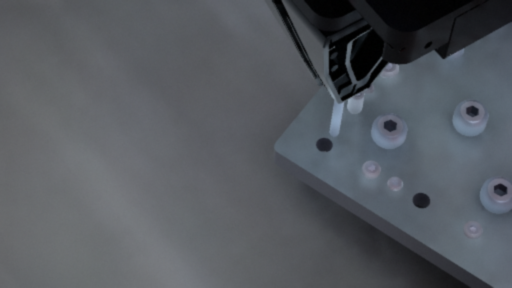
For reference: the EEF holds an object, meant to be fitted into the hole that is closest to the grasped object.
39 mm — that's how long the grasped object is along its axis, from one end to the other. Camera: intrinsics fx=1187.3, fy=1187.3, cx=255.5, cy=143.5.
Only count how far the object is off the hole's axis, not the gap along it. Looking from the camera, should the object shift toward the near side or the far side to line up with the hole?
Near side

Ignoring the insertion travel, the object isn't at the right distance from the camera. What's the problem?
It's too far from the camera.

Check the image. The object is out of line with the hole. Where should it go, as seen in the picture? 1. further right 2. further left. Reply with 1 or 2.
2

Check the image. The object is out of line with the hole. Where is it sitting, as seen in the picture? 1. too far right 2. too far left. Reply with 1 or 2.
1

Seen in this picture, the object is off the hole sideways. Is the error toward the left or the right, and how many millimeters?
Toward the right, 3 mm
